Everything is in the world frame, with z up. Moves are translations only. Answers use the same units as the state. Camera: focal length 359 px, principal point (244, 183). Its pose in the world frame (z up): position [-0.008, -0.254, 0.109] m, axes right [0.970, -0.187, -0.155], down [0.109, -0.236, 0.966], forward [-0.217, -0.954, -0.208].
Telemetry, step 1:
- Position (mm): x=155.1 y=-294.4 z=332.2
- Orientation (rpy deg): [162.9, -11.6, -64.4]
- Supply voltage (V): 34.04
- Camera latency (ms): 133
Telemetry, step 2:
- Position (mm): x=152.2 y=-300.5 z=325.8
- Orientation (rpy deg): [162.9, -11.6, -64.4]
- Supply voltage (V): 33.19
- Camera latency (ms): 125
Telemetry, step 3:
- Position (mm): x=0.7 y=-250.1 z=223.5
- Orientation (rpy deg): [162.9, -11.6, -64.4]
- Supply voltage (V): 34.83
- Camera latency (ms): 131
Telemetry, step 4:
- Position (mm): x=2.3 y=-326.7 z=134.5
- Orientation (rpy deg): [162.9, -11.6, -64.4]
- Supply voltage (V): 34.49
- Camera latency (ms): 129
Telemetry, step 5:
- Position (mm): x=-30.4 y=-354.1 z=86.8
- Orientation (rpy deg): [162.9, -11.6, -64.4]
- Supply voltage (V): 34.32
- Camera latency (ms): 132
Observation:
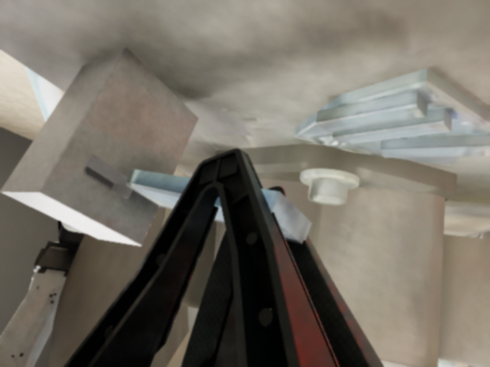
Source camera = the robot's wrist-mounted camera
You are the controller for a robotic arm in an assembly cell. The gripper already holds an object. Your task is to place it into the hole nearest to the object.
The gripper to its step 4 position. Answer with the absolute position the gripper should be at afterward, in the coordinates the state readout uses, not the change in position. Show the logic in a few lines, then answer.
Now at x=-30.4 y=-354.1 z=86.8
Move by x=32.7 y=27.4 z=47.7
x: -30.4 + 32.7 = 2.3
y: -354.1 + 27.4 = -326.7
z: 86.8 + 47.7 = 134.5
So: x=2.3 y=-326.7 z=134.5
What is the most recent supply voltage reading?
34.32 V
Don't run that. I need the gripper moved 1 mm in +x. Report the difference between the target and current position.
x=1.0 y=0.0 z=0.0
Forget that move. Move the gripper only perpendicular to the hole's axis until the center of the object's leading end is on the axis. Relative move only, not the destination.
x=-5.8 y=11.5 z=-0.7
